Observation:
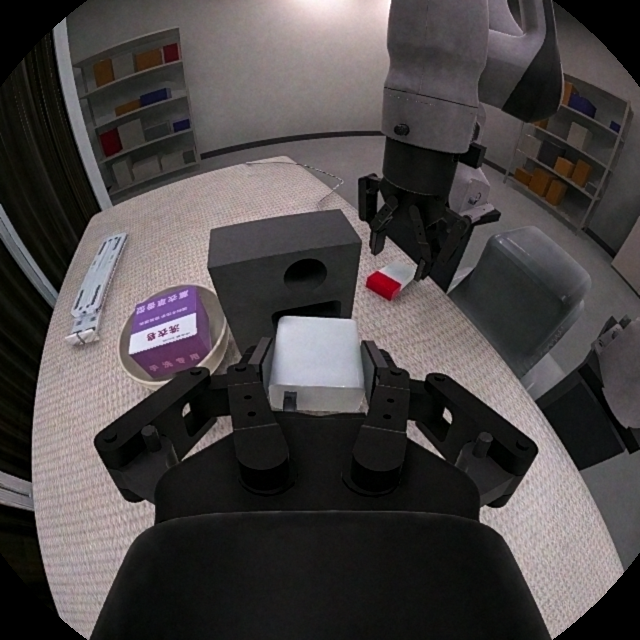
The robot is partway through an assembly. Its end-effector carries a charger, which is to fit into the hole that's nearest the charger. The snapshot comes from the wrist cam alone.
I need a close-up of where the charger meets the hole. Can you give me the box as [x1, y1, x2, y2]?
[190, 220, 420, 450]
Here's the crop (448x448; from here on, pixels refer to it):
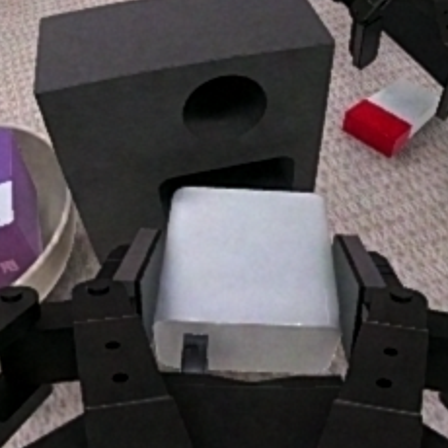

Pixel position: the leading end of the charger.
[248, 218]

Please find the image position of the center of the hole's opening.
[228, 191]

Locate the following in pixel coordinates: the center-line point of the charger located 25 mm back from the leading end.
[247, 278]

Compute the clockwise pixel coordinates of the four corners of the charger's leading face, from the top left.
[172, 184], [328, 193], [316, 247], [175, 240]

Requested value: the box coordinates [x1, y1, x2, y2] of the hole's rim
[156, 153, 296, 226]

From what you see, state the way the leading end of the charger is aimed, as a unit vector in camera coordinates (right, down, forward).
[0.01, -0.69, 0.73]

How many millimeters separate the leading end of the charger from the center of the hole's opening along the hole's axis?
21.0 mm

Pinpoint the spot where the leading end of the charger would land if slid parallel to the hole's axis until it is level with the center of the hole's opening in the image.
[233, 171]

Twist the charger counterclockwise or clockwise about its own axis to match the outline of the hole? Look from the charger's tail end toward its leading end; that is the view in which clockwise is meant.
counterclockwise

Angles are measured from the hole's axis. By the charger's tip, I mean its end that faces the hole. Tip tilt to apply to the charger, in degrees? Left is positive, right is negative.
+14°

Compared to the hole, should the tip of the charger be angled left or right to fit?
Left.

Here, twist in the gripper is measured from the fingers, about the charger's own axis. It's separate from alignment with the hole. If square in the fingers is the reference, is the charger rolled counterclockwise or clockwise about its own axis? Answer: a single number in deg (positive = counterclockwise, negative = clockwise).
-2

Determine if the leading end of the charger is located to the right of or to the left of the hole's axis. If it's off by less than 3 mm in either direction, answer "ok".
right

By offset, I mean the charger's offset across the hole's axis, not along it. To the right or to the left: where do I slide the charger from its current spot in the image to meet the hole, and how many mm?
To the left, 3.8 mm

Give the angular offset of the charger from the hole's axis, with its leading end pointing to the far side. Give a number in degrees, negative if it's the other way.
11

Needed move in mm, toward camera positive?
-9.9 mm

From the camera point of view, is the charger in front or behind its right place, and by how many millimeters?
In front, 9.9 mm
